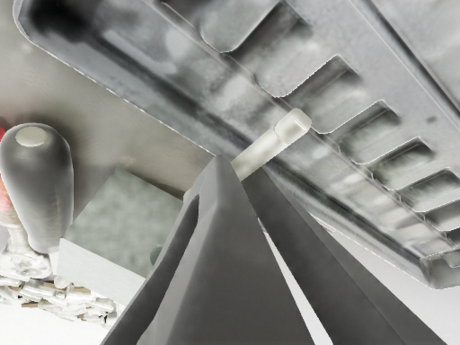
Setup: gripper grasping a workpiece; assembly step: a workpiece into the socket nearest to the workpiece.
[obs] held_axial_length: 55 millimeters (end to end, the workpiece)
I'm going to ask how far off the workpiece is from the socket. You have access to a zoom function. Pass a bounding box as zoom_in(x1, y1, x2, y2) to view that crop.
zoom_in(80, 110, 290, 320)
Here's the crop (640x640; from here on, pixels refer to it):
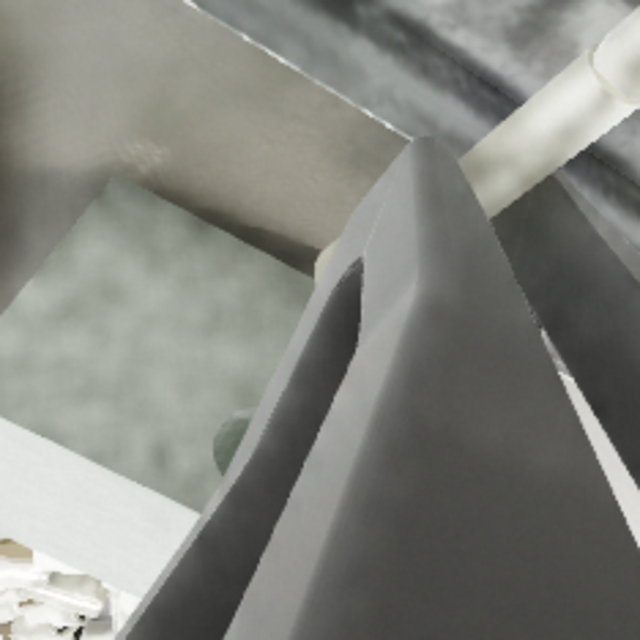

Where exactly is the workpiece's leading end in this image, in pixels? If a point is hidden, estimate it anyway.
x=351, y=287

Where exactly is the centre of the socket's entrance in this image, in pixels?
x=267, y=453

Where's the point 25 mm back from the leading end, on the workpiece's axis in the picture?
x=462, y=194

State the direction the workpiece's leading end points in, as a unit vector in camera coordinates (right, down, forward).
[-0.54, 0.46, 0.70]

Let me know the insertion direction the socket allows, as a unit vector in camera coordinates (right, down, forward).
[-0.43, 0.58, 0.69]

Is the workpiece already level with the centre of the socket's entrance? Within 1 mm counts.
No

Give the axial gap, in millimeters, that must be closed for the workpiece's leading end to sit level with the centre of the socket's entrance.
31 mm

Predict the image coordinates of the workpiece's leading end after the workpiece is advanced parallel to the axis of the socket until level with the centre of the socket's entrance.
x=276, y=396

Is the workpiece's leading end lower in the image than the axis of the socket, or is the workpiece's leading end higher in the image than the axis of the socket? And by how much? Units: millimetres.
9 mm higher

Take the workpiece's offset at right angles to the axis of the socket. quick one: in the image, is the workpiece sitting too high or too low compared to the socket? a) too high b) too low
a

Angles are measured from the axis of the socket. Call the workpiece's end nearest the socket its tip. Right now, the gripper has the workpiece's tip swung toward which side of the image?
Left

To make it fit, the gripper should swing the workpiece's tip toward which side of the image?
Right

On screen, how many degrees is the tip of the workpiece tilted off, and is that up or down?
6°, up

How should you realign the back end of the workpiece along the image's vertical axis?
Tilt it up
